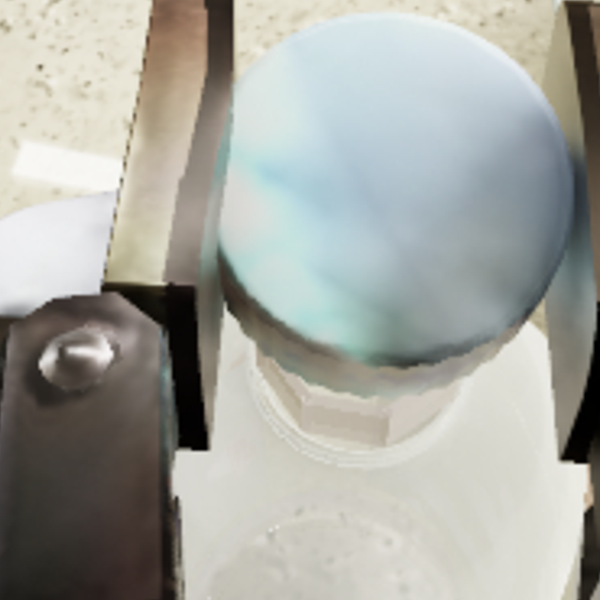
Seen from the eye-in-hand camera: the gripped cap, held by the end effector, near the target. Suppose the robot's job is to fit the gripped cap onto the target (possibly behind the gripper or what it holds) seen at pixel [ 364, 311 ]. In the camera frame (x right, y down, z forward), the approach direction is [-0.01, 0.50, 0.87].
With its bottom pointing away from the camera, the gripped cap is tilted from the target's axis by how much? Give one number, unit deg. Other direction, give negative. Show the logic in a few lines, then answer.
Bottom at (378,227)
10 mm back along its center line: (384,194)
If it were straight, that would be at (383,177)
The difference has a component of 16.2 px toward the camera
At about 10.08 px/mm, that's 16.2 / 10.08 = 1.6 mm
Its back end leans asin(1.6 / 10) = 9° that way, so its bottom points away from the camera
Final answer: +9

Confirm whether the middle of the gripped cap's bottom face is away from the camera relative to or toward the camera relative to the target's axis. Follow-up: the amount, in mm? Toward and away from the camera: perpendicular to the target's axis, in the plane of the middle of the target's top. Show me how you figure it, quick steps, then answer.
Bottom at (378,227), target at (364,311)
Gap along the axis ≈ 36.0 mm
Pushed straight on, it lands at (363,362)
Its miss has a component of 50.4 px toward the camera
Scale that way ≈ 7.86 px/mm
Offset = 50.4 / 7.86 = 6.4 mm
Final answer: Toward, 6.4 mm

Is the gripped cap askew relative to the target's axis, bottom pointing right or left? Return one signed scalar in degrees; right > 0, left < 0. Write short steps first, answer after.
Bottom at (378,227)
10 mm back along its center line: (384,194)
If it were straight, that would be at (383,177)
The difference has a component of 2.4 px right
At about 11.46 px/mm, that's 2.4 / 11.46 = 0.2 mm
Its back end leans asin(0.2 / 10) = 1° that way, so its bottom points left
Final answer: -1

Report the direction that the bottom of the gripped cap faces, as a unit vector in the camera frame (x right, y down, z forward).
[-0.01, 0.35, 0.94]
